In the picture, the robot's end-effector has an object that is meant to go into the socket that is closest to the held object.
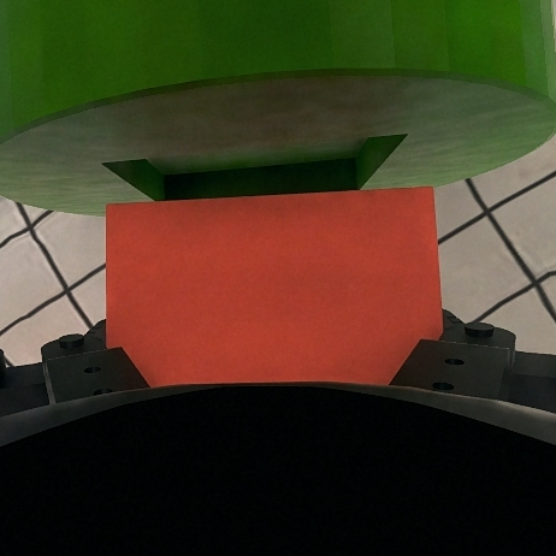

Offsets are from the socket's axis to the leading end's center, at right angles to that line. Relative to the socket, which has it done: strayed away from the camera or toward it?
toward
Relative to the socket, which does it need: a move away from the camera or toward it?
away
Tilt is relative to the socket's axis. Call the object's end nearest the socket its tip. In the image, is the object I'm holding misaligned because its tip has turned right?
Yes
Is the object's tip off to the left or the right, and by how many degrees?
The right, 2°
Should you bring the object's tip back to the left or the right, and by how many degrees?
The left, 2°
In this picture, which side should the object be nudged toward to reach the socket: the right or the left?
It should be nudged toward the left.
